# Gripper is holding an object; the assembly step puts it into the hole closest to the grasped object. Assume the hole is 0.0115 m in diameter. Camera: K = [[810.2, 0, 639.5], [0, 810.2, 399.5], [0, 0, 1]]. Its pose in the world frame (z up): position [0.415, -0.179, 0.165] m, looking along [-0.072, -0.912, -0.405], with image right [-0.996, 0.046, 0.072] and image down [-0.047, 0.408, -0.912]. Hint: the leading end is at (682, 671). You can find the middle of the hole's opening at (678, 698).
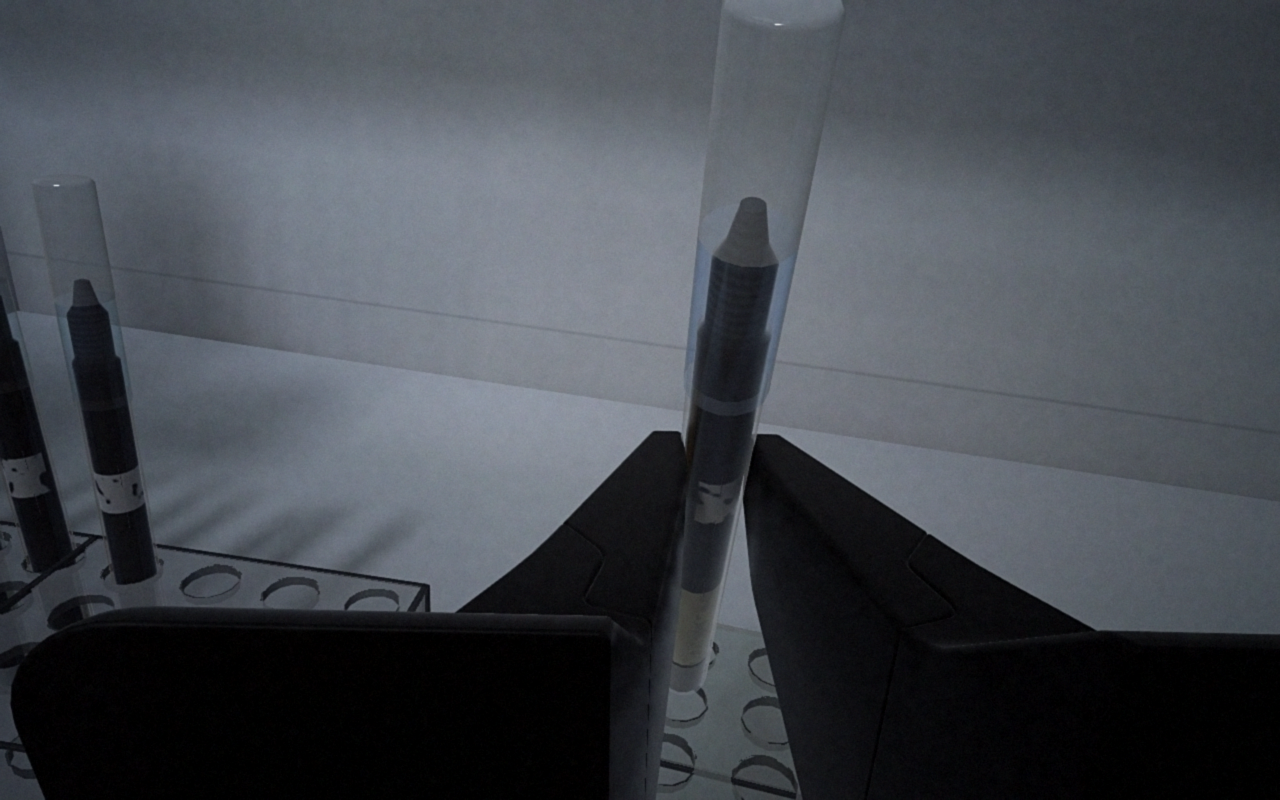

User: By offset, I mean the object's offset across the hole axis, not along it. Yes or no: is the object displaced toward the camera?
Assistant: No
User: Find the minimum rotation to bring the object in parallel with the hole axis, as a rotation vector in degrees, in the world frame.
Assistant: [25, -4, 0]
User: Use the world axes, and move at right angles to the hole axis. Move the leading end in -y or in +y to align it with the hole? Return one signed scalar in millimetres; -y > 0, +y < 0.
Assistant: -2
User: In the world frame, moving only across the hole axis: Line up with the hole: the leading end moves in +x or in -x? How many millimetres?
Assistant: 1 mm +x
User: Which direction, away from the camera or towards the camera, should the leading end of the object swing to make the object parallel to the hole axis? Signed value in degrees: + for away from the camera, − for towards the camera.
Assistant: -25
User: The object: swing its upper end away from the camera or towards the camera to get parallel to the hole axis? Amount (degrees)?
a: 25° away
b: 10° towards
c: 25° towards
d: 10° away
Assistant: a
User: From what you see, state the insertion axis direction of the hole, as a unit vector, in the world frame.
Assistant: [0.00, 0.00, -1.00]
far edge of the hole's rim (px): (680, 677)
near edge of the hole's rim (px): (675, 720)
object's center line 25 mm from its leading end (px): (691, 615)
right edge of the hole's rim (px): (707, 702)
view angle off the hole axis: 46°
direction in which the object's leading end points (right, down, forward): [-0.02, 0.66, 0.75]
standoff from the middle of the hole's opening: 5 mm
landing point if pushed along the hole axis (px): (680, 692)
